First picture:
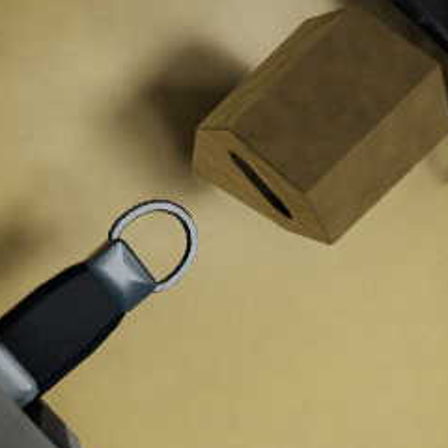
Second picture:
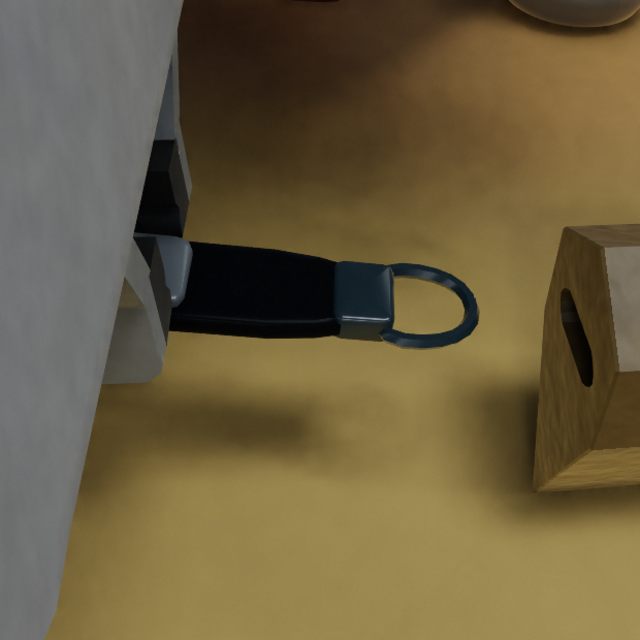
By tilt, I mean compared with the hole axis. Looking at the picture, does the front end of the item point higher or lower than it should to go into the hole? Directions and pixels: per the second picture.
lower
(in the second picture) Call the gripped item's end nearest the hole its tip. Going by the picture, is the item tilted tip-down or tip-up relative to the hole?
tip-down
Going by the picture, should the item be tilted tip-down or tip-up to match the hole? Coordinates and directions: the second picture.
tip-up
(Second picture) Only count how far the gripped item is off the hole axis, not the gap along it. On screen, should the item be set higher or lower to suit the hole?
lower
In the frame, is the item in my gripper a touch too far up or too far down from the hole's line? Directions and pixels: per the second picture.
up
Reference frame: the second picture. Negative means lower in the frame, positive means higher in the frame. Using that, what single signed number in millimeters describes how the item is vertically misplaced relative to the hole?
+5.5 mm
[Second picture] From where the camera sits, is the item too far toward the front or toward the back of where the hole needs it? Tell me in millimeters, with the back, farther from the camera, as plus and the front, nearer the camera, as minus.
+4.4 mm
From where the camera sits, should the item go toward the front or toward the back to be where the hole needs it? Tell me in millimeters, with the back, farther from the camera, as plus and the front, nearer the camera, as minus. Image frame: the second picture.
-4.4 mm
